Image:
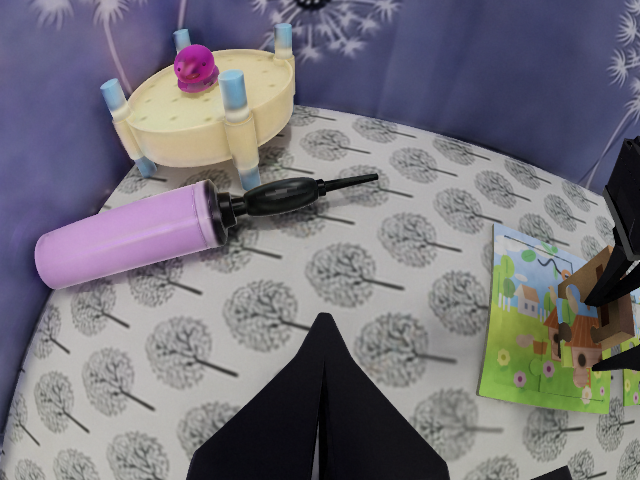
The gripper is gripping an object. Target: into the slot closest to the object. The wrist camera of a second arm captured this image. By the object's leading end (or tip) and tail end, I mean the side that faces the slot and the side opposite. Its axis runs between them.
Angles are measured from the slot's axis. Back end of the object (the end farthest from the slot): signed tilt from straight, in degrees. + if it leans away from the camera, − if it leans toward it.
-7°
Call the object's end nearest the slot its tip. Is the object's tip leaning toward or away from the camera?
It's leaning away from the camera.
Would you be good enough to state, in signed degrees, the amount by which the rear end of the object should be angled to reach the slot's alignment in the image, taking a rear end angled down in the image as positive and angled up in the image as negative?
-5°
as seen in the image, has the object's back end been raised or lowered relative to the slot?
it's been lowered.
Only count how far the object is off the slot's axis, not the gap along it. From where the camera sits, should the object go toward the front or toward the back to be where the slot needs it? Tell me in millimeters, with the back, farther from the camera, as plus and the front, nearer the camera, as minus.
+17.9 mm
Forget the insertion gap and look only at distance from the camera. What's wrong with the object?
Too close to the camera.
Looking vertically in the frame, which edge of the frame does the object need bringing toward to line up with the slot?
The top edge
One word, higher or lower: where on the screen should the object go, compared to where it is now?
higher
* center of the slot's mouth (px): x=602, y=294
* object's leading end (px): x=599, y=335
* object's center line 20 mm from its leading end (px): x=582, y=333
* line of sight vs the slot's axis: 45°
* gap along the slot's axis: 6.3 mm
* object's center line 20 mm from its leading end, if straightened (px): x=581, y=329
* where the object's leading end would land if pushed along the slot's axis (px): x=604, y=337
